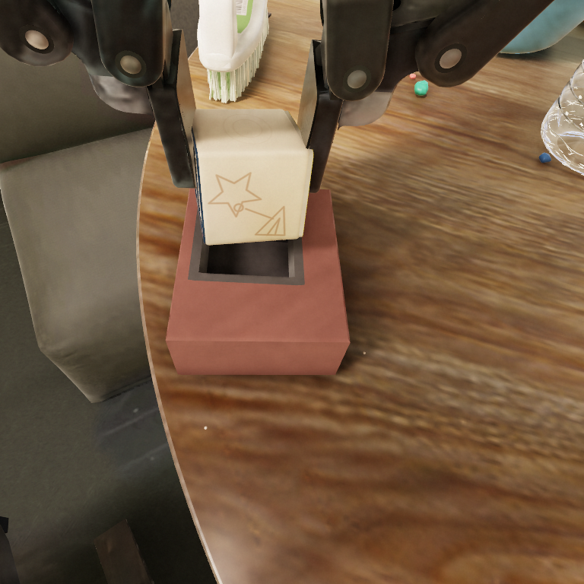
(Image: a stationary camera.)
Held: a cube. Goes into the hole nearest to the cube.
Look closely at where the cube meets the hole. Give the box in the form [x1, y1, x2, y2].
[120, 90, 380, 350]
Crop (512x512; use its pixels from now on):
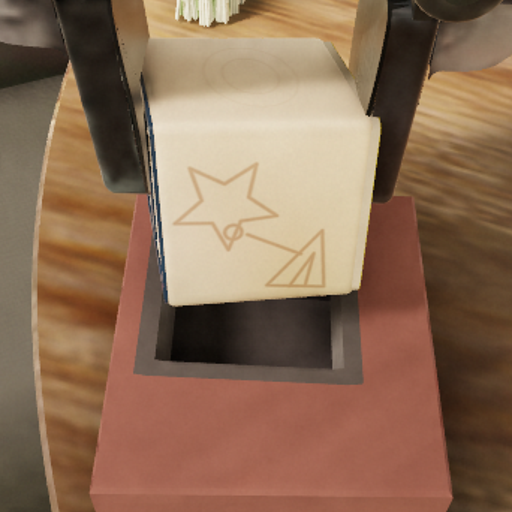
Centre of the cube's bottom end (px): (248, 249)
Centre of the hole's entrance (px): (252, 295)
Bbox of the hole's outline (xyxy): [154, 228, 344, 369]
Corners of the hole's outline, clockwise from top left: (170, 228), (337, 236), (344, 369), (154, 364)
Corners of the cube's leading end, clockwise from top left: (148, 207), (315, 197), (359, 295), (166, 313)
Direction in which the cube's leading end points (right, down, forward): [-0.09, 0.71, 0.70]
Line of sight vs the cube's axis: 56°
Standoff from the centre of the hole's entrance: 9.9 mm
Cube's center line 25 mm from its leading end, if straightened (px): (248, 124)
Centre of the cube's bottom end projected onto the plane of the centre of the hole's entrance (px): (248, 288)

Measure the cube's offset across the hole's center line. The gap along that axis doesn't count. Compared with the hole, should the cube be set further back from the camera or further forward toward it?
Further forward

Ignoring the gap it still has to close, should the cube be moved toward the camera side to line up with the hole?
Yes

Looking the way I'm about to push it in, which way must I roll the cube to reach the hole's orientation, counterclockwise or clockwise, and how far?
Clockwise, 12°.

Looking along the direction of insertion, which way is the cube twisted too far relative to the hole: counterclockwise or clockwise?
counterclockwise

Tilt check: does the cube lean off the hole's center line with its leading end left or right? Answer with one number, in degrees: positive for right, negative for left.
0

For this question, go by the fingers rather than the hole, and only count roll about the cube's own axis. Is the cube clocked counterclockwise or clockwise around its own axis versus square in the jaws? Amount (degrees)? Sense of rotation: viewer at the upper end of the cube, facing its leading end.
Counterclockwise, 11°

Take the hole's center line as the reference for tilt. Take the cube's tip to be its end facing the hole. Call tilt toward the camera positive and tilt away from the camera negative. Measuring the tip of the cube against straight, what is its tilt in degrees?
+11°

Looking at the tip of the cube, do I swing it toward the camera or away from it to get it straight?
Away

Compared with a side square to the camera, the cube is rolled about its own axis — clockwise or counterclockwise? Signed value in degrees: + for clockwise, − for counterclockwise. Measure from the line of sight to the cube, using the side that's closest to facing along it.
-10
